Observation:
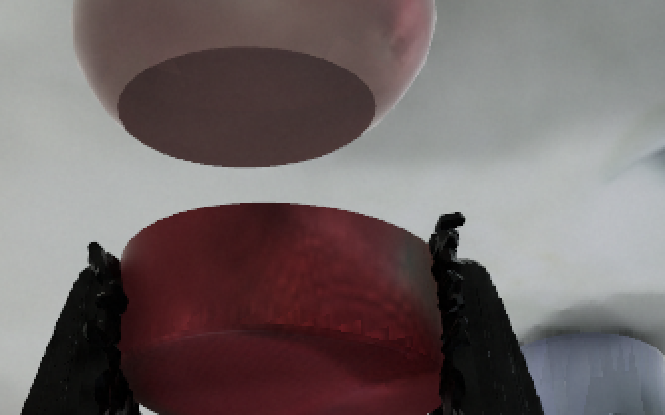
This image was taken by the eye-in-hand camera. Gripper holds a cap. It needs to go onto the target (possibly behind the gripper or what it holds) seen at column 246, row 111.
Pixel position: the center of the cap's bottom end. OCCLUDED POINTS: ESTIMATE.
x=281, y=272
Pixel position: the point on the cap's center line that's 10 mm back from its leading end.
x=279, y=359
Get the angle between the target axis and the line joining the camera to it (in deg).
50
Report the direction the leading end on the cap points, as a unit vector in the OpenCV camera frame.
[0.05, -0.87, 0.49]
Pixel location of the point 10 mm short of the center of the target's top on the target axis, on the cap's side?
x=242, y=185
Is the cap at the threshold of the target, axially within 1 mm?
No
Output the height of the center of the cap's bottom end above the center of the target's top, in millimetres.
15.0
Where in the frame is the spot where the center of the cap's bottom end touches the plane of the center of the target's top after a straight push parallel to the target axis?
x=284, y=161
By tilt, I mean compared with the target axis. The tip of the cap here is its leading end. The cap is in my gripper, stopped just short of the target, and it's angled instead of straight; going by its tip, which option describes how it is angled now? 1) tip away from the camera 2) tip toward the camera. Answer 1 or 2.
2
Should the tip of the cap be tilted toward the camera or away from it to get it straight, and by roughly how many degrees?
Away from the camera, 4°
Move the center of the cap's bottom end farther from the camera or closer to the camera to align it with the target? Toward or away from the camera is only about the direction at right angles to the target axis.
Closer
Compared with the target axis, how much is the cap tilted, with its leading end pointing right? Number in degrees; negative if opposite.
0
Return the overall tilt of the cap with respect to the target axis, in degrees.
4
